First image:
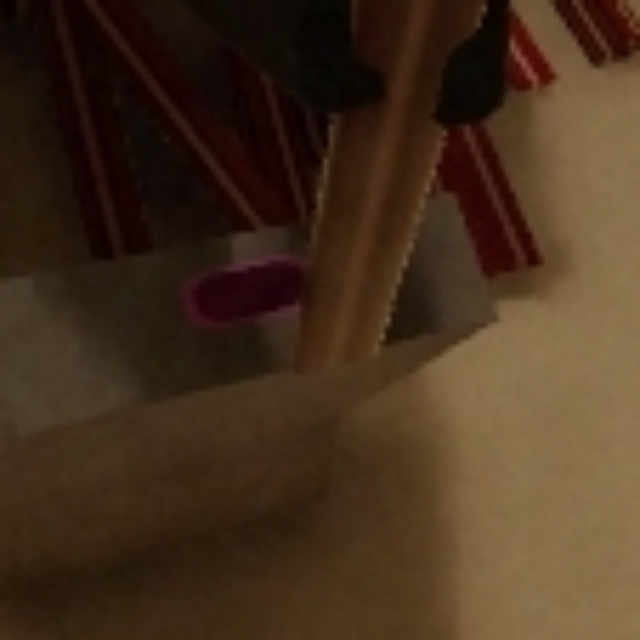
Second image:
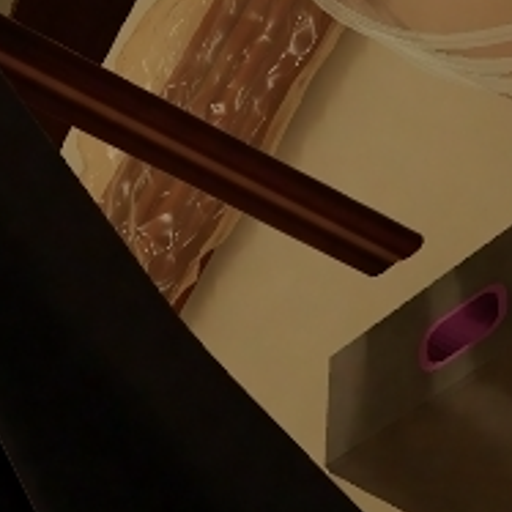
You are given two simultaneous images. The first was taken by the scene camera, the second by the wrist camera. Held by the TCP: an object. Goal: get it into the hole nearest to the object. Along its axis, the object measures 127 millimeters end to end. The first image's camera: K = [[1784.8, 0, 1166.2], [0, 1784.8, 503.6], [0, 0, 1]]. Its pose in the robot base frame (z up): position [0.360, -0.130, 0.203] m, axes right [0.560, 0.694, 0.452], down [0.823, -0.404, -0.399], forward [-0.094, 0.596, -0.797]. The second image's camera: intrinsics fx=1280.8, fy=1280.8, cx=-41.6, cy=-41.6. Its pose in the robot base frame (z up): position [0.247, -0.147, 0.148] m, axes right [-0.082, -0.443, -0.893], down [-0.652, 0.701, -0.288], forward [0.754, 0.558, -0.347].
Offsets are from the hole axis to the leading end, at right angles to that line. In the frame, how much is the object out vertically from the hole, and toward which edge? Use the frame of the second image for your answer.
2.4 mm, toward the top edge

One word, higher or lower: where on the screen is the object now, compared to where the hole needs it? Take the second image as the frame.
higher

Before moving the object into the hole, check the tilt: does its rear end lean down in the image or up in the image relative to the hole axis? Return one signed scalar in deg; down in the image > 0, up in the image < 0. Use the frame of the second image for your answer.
2

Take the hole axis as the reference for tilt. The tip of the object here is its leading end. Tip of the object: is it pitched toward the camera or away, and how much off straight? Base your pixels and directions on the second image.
Away, 11°

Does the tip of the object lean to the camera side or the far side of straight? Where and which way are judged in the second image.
It leans to the far side, by 11°.

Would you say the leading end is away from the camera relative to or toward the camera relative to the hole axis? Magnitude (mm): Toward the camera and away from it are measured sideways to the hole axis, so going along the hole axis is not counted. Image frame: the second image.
away, 6.7 mm

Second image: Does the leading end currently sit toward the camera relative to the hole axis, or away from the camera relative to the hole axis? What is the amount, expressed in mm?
away, 6.7 mm
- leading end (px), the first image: x=335, y=356
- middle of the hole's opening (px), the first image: x=252, y=291
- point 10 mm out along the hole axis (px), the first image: x=282, y=261
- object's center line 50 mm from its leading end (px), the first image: x=406, y=59
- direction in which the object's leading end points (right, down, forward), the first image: [-0.47, 0.22, 0.85]
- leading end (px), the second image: x=395, y=255
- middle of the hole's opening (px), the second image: x=462, y=327
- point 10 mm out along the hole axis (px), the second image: x=347, y=265
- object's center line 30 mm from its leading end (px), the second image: x=82, y=94
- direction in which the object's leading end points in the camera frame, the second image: [0.85, 0.45, 0.27]
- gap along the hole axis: 3.7 mm
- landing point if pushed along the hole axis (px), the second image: x=434, y=277
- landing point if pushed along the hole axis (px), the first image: x=323, y=365

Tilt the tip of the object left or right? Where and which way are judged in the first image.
Left

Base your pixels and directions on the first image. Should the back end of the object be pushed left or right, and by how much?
Right, 9°

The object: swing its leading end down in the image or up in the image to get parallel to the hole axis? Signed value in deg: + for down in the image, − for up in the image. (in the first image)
-6

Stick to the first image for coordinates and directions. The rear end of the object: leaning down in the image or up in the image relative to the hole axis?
up
